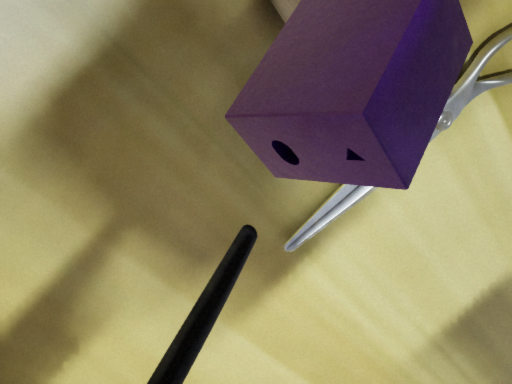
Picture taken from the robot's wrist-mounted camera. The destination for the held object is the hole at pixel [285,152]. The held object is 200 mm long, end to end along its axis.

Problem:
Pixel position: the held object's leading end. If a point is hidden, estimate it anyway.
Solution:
(252,227)

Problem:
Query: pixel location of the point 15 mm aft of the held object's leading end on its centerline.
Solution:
(215,294)

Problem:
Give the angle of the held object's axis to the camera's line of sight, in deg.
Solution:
72.8

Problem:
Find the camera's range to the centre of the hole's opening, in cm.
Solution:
9.5 cm

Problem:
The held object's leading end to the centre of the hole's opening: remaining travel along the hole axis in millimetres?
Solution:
14.6 mm

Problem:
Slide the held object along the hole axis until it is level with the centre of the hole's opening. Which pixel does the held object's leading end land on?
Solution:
(285,169)

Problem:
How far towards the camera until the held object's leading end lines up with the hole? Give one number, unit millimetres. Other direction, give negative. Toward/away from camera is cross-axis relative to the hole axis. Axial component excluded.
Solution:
6.3

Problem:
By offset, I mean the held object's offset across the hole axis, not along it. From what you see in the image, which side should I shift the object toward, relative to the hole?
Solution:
The left

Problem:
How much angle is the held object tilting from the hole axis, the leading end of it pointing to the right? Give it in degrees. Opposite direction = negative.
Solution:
-0.3

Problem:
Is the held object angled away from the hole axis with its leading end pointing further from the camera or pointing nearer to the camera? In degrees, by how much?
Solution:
0.3° nearer
